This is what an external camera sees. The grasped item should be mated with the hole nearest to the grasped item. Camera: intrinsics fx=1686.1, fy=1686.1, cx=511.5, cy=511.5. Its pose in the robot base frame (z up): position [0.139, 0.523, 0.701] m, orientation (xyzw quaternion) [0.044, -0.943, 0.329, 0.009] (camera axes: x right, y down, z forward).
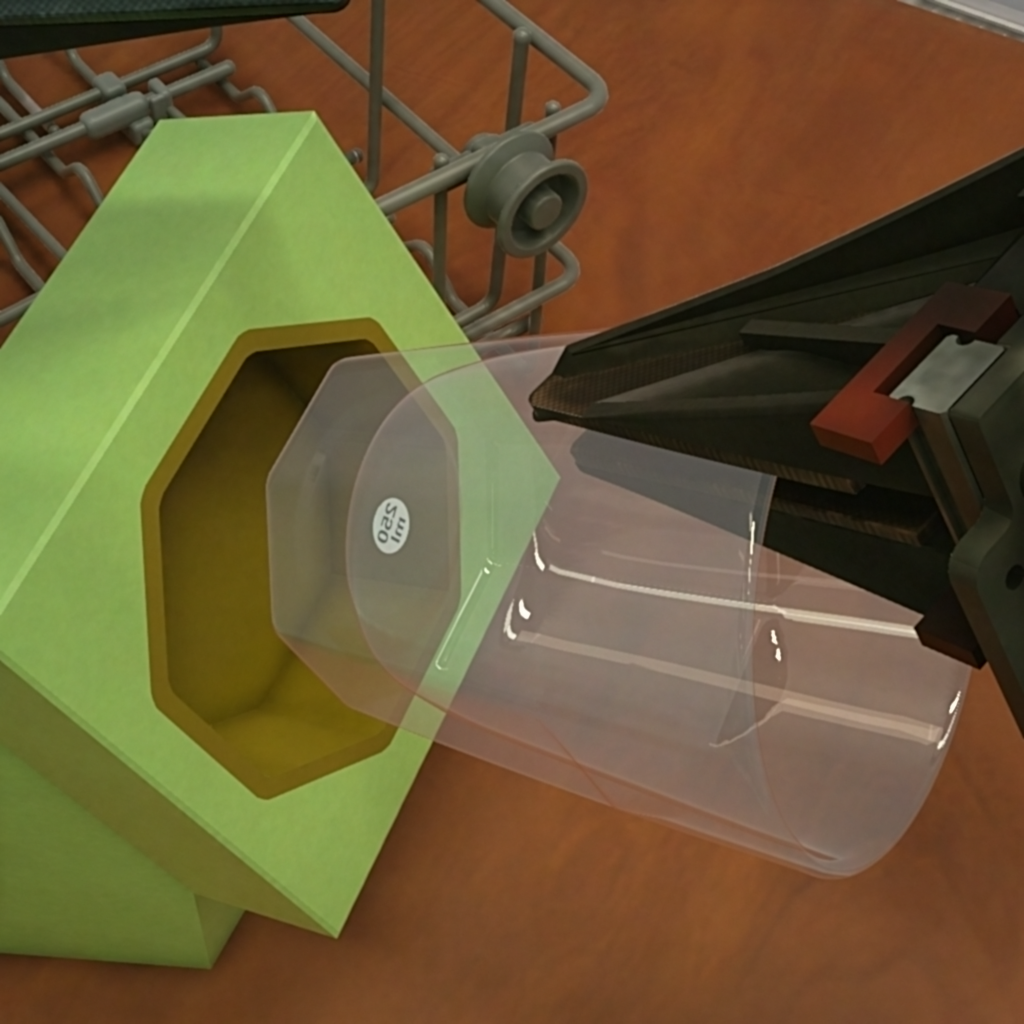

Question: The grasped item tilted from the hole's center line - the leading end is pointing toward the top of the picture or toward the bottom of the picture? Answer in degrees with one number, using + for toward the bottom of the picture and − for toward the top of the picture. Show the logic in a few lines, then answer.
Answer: Leading end at (382, 524)
50 mm back along its center line: (626, 554)
If it were straight, that would be at (627, 555)
The difference has a component of 1.3 px toward the top of the picture
At about 6.36 px/mm, that's 1.3 / 6.36 = 0.2 mm
Its tail end leans asin(0.2 / 50) = 0° that way
Answer: 0
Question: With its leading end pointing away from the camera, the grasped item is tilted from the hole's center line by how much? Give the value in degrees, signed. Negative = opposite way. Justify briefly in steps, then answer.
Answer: If it were straight, the grasped item would be seen about 51° from end-on
It's seen about 50° from end-on
Its tail end leans 51 - 50 = 1° nearer to the camera, so its leading end points further from the camera
Answer: 1
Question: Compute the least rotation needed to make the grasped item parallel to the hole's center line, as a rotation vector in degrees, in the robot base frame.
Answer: [0, 0, 0]
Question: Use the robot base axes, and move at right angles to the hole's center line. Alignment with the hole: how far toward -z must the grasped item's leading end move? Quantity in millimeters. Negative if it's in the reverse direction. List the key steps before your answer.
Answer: Move toward the bottom of the picture ≈ 6.5 mm, along [0.04, 0.80, -0.60]
Move further from the camera ≈ -9.6 mm, along [-0.56, -0.47, -0.68]
z: 6.5 × -0.6 + -9.6 × -0.68 = 2.6 mm
Answer: -2.6
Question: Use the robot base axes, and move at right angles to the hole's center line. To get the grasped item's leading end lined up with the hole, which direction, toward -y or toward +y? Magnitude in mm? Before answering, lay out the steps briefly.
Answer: Move toward the bottom of the picture ≈ 6.5 mm, along [0.04, 0.80, -0.60]
Move further from the camera ≈ -9.6 mm, along [-0.56, -0.47, -0.68]
y: 6.5 × 0.8 + -9.6 × -0.47 = 9.7 mm
Answer: 9.7 mm +y
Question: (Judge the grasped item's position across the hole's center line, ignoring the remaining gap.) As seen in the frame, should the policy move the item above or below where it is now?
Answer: Below
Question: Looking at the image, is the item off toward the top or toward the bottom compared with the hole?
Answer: It's off toward the top of the image.
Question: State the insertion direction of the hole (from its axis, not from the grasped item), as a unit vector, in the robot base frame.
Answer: [0.83, -0.37, -0.43]
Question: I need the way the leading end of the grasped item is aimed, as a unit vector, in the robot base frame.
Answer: [0.82, -0.36, -0.43]
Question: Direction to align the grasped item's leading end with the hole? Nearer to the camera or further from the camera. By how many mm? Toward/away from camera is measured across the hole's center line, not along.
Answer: 9.6 mm nearer
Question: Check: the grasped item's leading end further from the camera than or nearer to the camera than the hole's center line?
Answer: Further
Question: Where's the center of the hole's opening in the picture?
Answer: (319, 554)
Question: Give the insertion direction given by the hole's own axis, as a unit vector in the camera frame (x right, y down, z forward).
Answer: [-0.81, -0.09, 0.57]
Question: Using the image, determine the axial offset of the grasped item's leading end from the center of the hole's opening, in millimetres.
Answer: 5.0
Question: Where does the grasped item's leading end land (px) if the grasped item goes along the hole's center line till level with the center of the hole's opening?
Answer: (361, 522)
